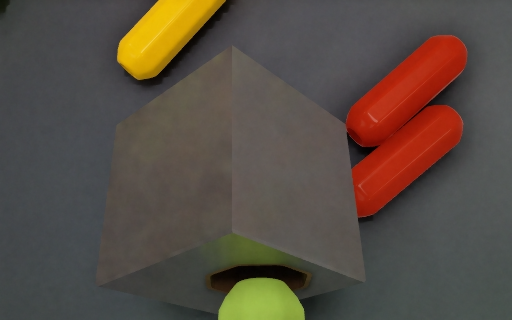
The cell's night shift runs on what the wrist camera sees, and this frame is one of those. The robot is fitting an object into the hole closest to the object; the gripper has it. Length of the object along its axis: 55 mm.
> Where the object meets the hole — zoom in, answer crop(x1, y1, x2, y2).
crop(150, 140, 330, 320)
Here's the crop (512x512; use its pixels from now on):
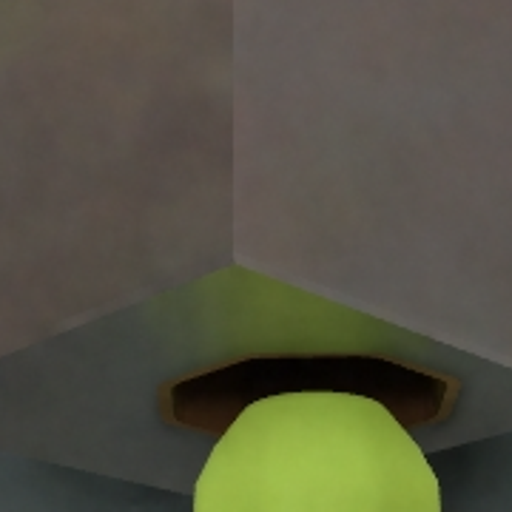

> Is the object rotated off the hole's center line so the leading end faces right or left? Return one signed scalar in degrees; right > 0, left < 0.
0.9

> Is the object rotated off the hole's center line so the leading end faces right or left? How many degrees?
0.9° right
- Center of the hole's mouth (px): (307, 402)
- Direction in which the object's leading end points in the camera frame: [-0.01, -0.86, 0.51]
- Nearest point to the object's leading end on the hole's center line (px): (308, 419)
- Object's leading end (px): (314, 411)
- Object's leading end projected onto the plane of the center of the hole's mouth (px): (314, 394)
